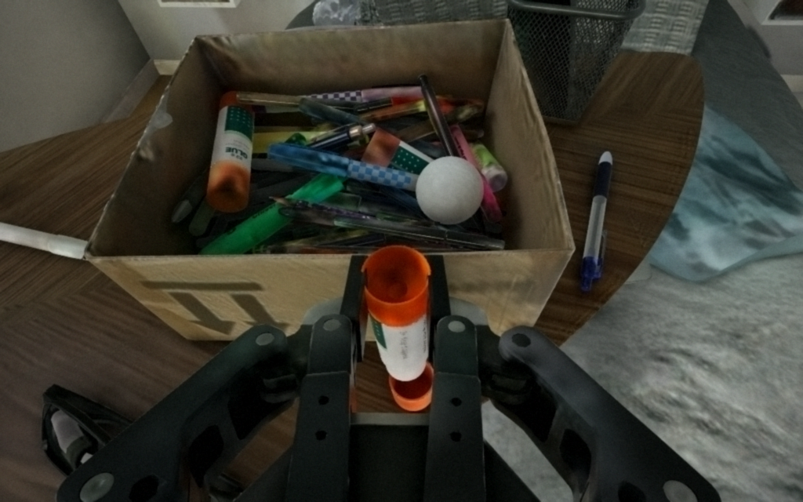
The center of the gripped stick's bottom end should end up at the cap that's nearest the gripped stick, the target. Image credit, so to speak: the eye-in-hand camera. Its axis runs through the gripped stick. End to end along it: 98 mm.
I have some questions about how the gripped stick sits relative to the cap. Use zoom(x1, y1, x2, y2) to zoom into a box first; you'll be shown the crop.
zoom(350, 270, 500, 420)
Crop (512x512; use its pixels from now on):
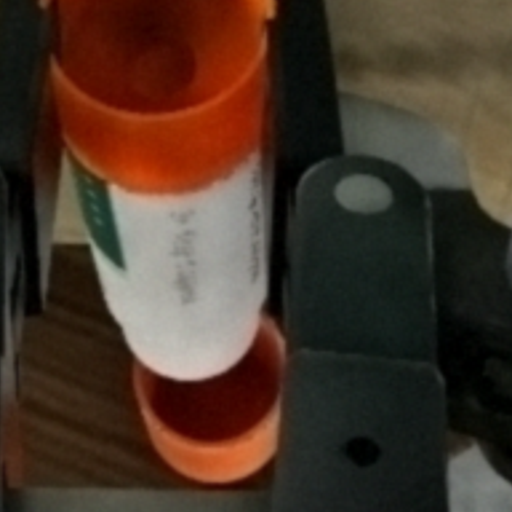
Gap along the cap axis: 5.1 mm
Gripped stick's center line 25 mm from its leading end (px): (183, 256)
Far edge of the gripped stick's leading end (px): (180, 243)
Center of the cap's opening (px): (211, 367)
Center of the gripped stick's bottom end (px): (189, 309)
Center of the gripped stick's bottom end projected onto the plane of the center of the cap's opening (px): (191, 319)
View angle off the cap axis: 17 degrees
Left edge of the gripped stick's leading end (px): (120, 319)
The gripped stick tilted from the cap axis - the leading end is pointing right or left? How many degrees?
1 degree left
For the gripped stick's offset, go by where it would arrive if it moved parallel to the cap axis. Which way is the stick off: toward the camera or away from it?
Away from the camera, 8.6 mm.
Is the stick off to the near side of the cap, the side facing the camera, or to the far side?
far
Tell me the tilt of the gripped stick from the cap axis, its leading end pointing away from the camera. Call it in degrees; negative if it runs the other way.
1
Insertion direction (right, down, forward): [0.06, 0.56, 0.83]
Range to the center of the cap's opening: 24.1 cm
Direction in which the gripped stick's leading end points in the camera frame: [0.05, 0.55, 0.83]
